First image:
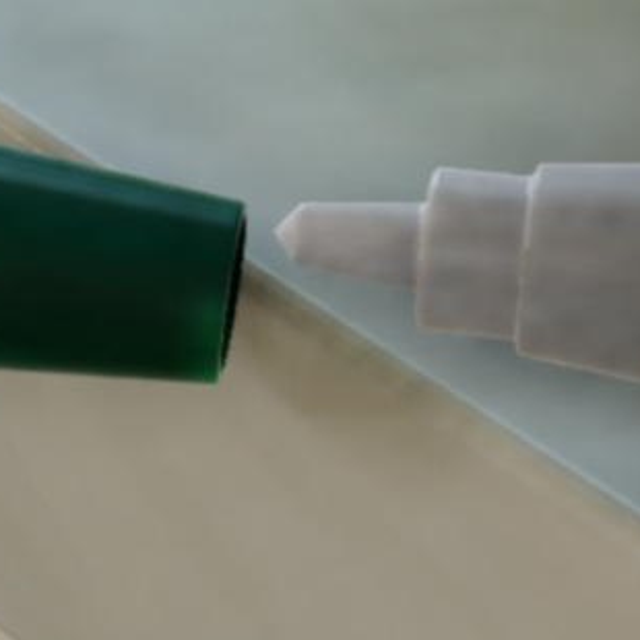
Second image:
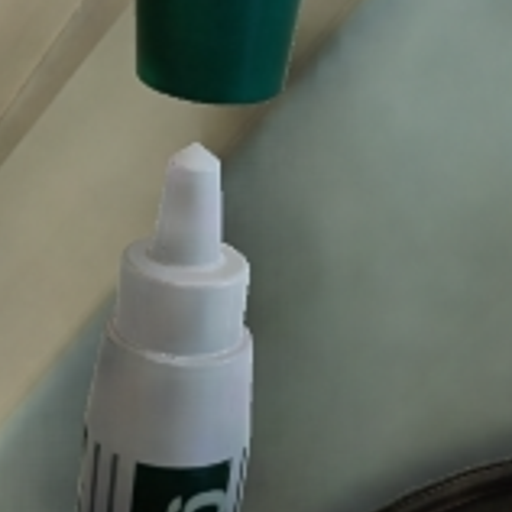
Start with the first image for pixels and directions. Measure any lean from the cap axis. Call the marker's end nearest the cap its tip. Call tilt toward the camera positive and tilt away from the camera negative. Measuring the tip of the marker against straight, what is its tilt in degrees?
-2°

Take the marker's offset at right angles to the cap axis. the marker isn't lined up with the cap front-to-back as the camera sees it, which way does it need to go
back, away from the camera

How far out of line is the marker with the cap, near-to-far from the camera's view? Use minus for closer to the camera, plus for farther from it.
-8.3 mm

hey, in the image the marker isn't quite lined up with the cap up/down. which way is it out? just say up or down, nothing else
up

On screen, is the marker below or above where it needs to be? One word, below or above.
above

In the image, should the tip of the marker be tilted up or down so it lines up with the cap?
up

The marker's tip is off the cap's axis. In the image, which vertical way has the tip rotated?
Down
